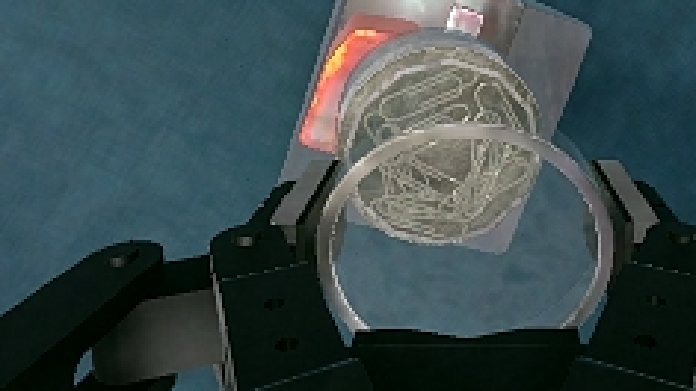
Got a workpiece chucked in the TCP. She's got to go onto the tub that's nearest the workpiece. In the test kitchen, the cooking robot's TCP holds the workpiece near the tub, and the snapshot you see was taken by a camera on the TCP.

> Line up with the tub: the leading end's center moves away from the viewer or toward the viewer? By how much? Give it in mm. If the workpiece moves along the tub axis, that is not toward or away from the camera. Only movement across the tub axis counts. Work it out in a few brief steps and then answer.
Leading end at (466, 225), tub at (445, 155)
Gap along the axis ≈ 35.7 mm
Pushed straight on, it lands at (446, 164)
Its miss has a component of 9.2 px away from the viewer
Scale that way ≈ 3.34 px/mm
Offset = 9.2 / 3.34 = 2.8 mm
=> 2.8 mm toward
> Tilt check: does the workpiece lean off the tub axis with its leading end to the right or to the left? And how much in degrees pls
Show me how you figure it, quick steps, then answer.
Leading end at (466, 225)
10 mm back along its center line: (466, 254)
If it were straight, that would be at (473, 248)
The difference has a component of 8.8 px to the left
At about 4.86 px/mm, that's 8.8 / 4.86 = 1.8 mm
Its rear end leans asin(1.8 / 10) = 10° that way, so its leading end points to the right
=> 10 degrees right
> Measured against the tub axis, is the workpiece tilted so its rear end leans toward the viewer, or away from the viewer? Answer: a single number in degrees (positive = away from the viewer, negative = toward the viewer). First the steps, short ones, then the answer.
Leading end at (466, 225)
10 mm back along its center line: (466, 254)
If it were straight, that would be at (473, 248)
The difference has a component of 2.9 px away from the viewer
At about 4.26 px/mm, that's 2.9 / 4.26 = 0.7 mm
Its rear end leans asin(0.7 / 10) = 4° that way, so its leading end points toward the viewer
=> 4
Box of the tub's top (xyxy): [345, 59, 539, 243]
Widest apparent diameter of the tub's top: 197 px
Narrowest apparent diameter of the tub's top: 179 px
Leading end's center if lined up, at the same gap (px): (465, 214)
